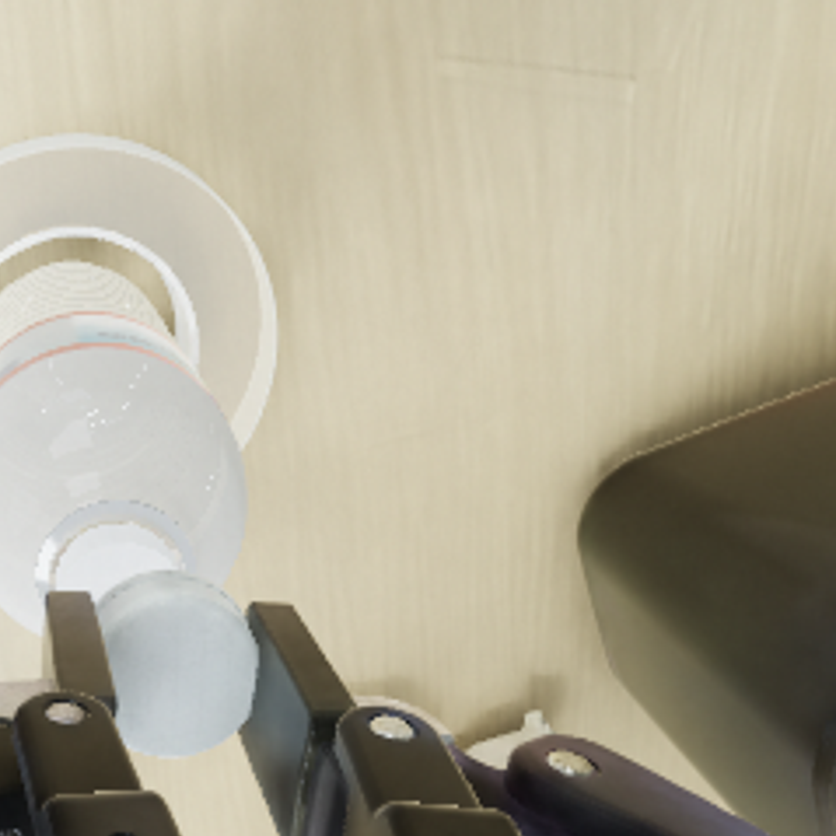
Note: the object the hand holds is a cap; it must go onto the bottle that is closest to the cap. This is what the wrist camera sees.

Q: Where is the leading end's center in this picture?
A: (163, 651)
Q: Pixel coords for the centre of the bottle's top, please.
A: (121, 602)
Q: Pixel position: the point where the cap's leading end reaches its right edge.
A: (249, 630)
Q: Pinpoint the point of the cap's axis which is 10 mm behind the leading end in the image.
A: (173, 676)
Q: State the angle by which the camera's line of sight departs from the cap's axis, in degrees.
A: 24.1
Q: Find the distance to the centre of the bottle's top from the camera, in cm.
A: 18.4 cm
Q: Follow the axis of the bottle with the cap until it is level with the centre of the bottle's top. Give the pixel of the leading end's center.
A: (154, 615)
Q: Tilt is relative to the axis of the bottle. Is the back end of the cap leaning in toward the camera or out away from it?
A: toward
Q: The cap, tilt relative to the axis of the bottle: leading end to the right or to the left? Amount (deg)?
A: 2.2° left
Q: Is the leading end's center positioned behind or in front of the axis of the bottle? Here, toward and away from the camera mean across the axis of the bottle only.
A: behind
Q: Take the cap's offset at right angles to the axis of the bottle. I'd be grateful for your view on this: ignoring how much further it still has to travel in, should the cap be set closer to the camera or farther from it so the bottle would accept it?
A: closer
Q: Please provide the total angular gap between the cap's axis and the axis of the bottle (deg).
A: 6.4
